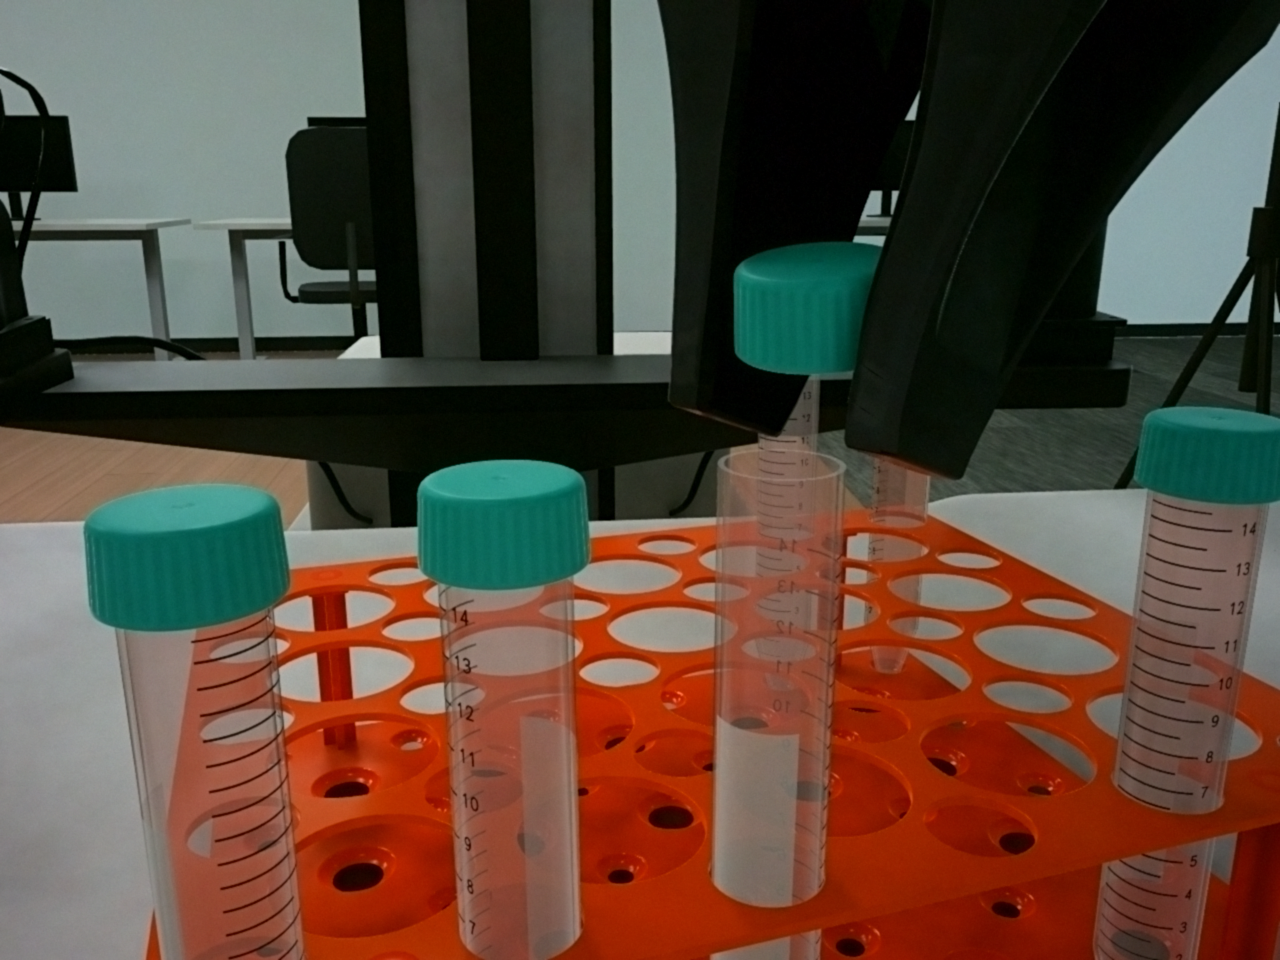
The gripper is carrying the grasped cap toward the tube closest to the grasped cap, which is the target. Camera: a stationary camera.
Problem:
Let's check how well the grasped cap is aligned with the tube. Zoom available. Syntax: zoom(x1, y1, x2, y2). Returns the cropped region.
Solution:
zoom(620, 210, 990, 580)
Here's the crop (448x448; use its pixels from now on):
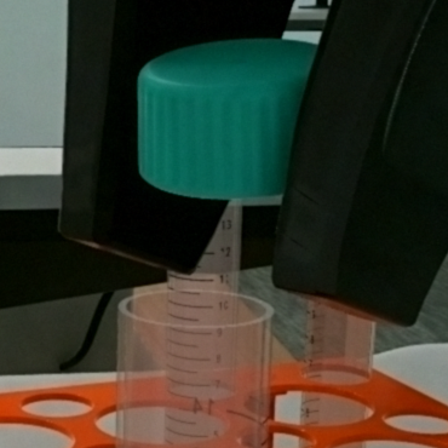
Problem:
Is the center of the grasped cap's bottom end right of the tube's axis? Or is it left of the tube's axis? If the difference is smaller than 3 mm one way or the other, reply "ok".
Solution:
right
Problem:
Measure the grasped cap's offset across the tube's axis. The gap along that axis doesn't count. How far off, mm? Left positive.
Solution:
-4 mm
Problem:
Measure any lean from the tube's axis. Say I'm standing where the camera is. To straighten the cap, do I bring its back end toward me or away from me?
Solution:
Away
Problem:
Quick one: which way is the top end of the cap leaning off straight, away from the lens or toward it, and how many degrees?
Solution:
Toward the lens, 11°
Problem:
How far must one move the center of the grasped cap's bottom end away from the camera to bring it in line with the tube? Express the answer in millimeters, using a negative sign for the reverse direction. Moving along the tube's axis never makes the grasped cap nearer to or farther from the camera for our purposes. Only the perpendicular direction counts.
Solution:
4
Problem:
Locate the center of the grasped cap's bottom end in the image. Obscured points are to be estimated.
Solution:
(242,163)
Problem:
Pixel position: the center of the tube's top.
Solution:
(195,307)
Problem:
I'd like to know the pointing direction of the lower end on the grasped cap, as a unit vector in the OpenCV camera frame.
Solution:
[0.10, 0.90, 0.42]
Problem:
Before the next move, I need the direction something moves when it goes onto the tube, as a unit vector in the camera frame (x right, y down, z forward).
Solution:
[0.00, 0.96, 0.26]
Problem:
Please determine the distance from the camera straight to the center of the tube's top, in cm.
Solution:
14.5 cm
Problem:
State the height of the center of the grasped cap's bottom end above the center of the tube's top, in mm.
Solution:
16
